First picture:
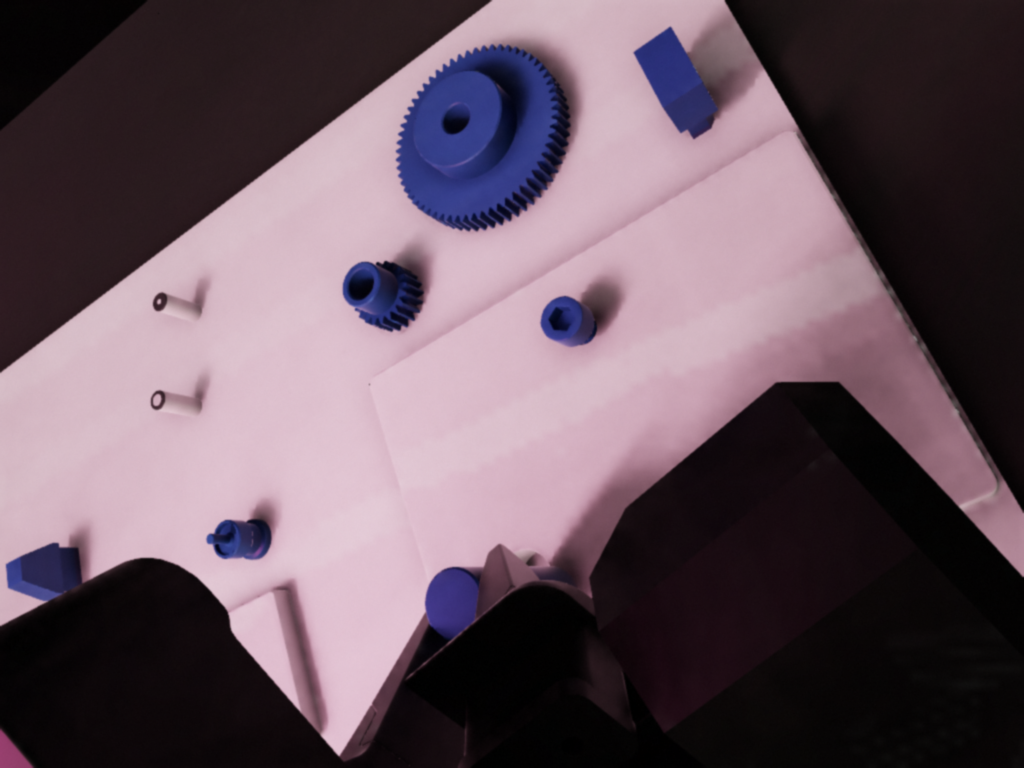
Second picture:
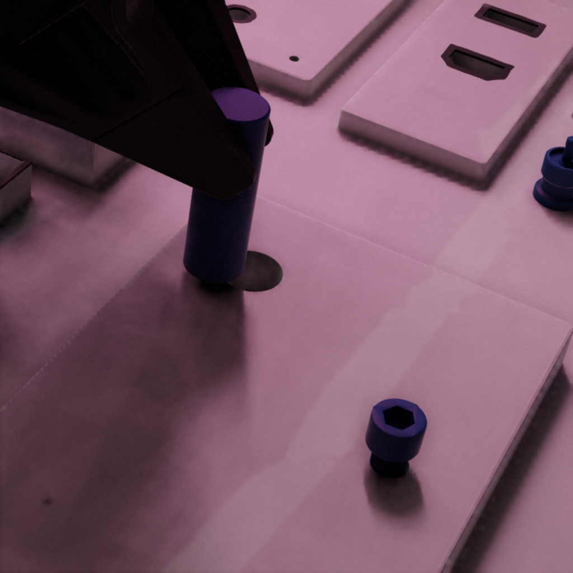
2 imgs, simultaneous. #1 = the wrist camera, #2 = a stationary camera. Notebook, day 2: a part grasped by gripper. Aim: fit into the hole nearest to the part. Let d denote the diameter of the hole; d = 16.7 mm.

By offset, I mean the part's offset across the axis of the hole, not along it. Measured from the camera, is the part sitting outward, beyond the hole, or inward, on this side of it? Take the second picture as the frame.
Inward
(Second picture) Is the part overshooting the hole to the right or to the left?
left
